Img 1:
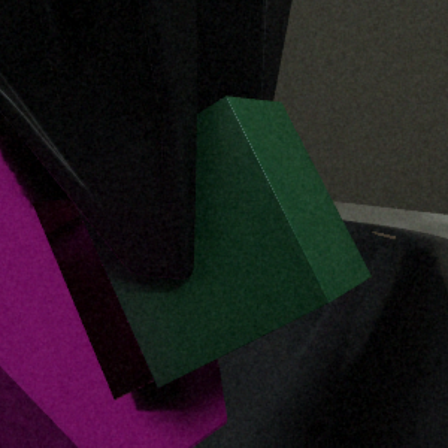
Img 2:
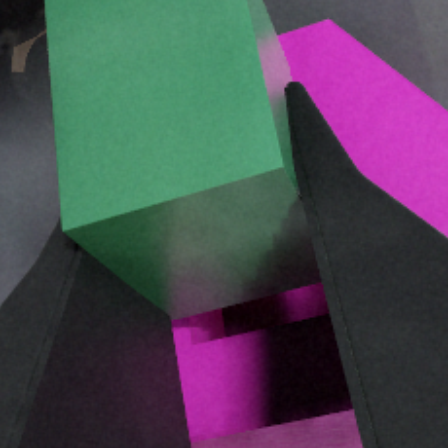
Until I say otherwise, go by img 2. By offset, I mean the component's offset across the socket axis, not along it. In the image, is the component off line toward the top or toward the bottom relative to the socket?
Toward the top
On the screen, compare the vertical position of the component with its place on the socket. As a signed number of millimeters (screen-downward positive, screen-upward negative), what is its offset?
-1 mm
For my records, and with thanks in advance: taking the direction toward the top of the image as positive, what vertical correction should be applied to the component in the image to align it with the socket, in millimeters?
-1 mm
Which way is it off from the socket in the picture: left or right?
Left
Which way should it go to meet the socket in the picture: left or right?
Right
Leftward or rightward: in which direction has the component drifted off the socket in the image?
Leftward
